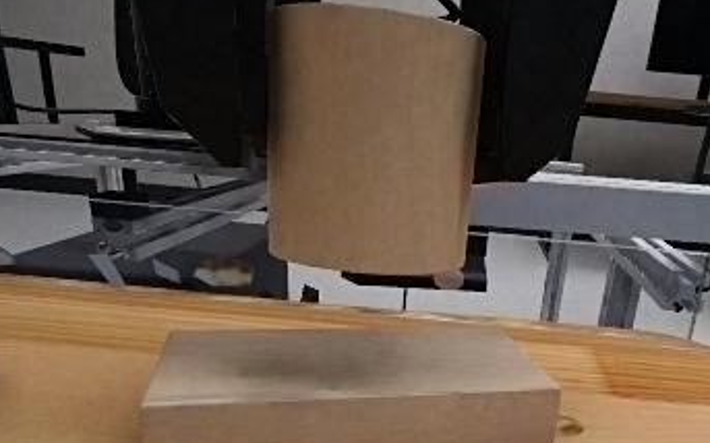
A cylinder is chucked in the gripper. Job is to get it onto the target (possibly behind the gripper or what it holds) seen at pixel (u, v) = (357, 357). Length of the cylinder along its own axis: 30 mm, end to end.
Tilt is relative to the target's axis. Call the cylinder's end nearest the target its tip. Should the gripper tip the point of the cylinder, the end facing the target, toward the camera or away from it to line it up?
Away from it

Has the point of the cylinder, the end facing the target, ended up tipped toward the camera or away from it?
Toward the camera

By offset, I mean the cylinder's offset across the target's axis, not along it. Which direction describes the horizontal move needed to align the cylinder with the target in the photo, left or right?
Left

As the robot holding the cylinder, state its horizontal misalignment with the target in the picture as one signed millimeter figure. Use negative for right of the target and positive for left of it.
-1 mm
